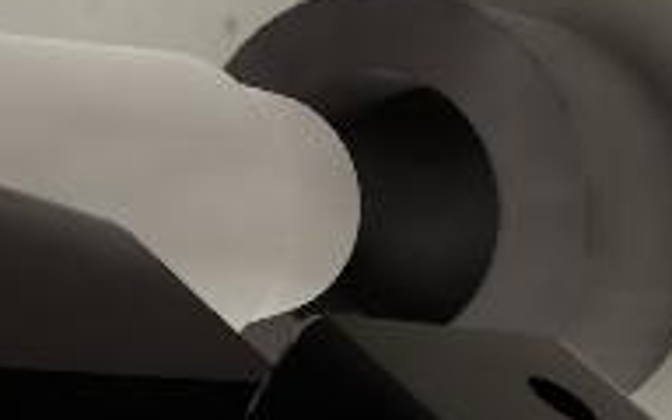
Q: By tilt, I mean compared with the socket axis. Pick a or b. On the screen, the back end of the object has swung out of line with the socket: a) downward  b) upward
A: a
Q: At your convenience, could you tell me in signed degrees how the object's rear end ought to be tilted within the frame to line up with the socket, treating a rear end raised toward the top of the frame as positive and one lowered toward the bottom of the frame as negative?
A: +3°
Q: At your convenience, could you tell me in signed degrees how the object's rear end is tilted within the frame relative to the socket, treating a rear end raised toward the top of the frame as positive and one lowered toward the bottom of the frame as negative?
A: -3°
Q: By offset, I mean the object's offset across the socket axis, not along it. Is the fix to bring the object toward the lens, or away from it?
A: Toward the lens, 5.8 mm.
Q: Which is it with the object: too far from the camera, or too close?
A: Too far from the camera, 5.8 mm.
